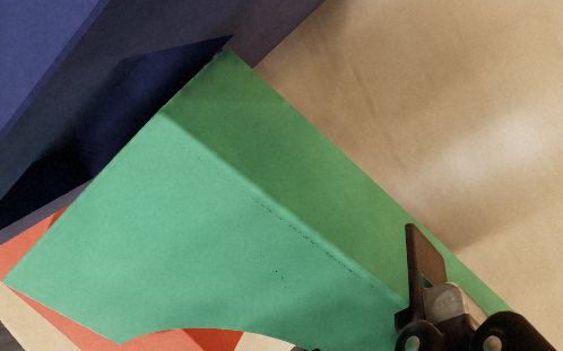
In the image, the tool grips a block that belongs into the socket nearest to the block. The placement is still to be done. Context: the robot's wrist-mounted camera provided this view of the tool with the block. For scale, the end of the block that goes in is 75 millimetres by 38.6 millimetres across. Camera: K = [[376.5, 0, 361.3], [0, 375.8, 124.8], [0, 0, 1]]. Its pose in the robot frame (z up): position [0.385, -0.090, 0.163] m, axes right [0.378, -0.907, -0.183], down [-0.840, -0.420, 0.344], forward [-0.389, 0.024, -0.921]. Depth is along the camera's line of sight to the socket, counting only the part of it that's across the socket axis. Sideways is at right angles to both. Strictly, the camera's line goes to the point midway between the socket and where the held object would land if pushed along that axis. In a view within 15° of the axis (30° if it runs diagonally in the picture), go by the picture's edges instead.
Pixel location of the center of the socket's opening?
[101, 138]
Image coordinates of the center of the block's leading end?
[114, 158]
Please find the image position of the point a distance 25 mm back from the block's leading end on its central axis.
[193, 212]
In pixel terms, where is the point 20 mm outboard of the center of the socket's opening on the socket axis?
[157, 195]
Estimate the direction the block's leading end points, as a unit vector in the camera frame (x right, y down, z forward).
[-0.67, -0.65, -0.35]
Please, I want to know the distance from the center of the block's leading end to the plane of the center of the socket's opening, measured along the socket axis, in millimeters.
5.6
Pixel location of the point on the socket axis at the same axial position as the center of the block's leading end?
[118, 155]
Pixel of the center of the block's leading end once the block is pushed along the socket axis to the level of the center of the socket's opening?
[98, 142]
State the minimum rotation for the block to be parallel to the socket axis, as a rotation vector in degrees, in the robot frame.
[-11, 6, -1]
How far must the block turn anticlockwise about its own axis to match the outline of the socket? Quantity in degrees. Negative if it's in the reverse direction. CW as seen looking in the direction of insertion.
0
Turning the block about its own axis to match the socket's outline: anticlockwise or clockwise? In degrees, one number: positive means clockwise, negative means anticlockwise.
0
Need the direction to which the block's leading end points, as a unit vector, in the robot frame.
[0.43, 0.87, 0.22]
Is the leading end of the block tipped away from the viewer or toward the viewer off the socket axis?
Toward
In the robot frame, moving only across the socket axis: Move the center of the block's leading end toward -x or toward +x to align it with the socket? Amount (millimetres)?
1.8 mm +x
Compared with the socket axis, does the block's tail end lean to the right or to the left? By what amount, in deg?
10° right
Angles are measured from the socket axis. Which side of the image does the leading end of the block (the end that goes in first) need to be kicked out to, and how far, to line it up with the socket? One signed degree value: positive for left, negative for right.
-10°
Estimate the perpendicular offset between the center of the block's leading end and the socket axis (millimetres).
2.1
